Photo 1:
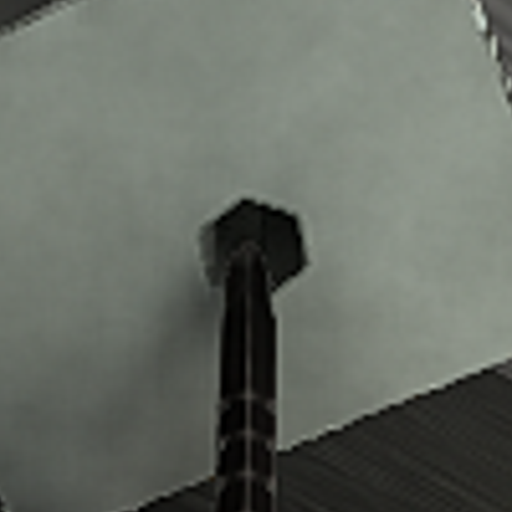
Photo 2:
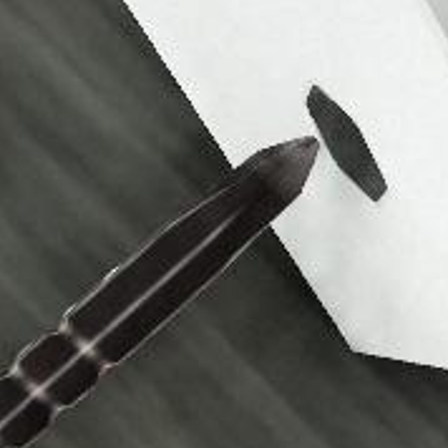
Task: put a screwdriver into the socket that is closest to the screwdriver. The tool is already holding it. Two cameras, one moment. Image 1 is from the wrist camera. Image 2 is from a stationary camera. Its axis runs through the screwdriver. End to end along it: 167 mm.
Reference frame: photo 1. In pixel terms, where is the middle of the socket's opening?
(254, 249)
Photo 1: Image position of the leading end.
(250, 244)
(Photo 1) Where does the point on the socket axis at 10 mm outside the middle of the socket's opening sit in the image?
(255, 293)
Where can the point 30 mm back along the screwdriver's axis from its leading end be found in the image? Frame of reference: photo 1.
(245, 449)
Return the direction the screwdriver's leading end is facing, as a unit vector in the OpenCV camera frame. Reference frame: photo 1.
[0.00, -0.70, 0.71]
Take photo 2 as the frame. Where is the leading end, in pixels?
(316, 139)
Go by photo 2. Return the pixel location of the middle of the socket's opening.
(346, 144)
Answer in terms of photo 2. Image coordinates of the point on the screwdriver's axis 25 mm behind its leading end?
(90, 340)
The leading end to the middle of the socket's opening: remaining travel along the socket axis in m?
0.002 m
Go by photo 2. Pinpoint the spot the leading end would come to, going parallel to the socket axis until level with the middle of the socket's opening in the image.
(336, 127)
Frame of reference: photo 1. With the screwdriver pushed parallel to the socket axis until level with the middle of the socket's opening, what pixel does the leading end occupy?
(249, 235)
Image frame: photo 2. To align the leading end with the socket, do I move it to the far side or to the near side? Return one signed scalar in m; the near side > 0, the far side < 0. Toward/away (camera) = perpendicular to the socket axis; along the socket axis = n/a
0.000
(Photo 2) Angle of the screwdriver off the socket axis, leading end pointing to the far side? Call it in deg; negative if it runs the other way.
-8
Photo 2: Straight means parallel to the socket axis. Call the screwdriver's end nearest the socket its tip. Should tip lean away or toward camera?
away
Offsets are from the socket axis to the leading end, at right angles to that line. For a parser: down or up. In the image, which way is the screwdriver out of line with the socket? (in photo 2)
up
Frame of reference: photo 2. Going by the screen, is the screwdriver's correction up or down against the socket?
The correction is down on the screen.
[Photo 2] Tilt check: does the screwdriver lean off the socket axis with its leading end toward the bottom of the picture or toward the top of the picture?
up
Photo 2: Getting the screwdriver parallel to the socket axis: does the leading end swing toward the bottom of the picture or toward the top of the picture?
down
